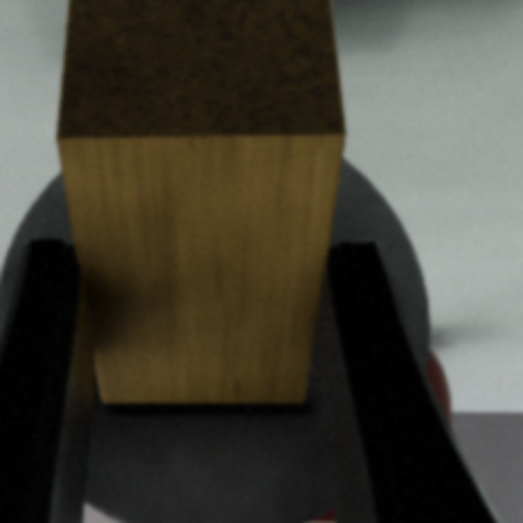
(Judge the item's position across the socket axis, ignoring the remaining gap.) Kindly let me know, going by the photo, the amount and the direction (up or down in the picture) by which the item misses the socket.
Down, 1.8 mm
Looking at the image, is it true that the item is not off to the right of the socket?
Yes
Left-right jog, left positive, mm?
-1.1 mm
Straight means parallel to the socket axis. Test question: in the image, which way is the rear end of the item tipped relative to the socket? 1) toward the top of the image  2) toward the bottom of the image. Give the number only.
1
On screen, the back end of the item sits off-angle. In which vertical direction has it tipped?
Up
